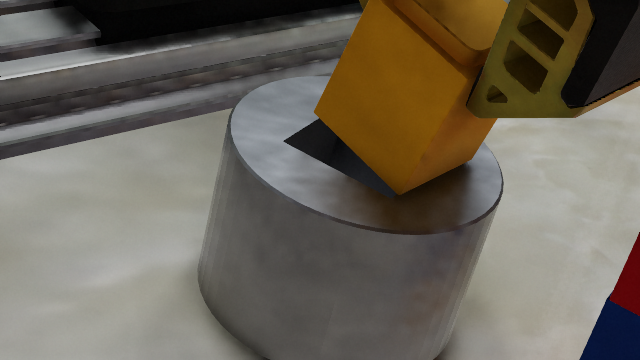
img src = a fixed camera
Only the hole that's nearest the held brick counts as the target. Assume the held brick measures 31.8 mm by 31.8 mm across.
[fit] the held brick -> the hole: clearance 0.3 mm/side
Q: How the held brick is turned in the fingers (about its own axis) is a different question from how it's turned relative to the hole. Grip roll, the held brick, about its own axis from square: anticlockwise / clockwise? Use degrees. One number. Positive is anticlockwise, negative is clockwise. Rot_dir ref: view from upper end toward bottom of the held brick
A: 0
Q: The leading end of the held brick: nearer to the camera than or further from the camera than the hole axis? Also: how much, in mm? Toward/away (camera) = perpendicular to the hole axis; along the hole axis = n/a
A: 1 mm further
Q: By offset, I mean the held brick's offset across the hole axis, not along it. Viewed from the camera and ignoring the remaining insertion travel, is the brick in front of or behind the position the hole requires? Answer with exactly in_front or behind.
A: behind
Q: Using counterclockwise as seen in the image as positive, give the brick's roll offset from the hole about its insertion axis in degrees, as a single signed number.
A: -10
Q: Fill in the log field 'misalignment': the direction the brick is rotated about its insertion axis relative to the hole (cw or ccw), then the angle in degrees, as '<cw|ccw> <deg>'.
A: cw 10
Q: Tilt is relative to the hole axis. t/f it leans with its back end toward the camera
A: true
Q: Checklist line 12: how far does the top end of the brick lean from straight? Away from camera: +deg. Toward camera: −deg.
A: -7°
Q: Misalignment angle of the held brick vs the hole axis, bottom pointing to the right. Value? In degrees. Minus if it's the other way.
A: -11
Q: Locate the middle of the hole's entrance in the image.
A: [367, 146]
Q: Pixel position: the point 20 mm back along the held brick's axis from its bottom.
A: [426, 78]
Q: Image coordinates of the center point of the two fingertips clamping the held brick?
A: [435, 63]
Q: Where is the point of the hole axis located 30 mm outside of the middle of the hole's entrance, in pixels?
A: [396, 45]
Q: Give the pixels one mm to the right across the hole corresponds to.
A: 3.9
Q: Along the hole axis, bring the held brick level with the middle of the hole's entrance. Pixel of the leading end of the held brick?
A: [389, 150]
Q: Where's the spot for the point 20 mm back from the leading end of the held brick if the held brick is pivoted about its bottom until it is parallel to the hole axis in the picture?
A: [413, 68]
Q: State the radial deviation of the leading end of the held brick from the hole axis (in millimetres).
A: 6
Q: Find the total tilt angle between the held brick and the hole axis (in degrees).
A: 13
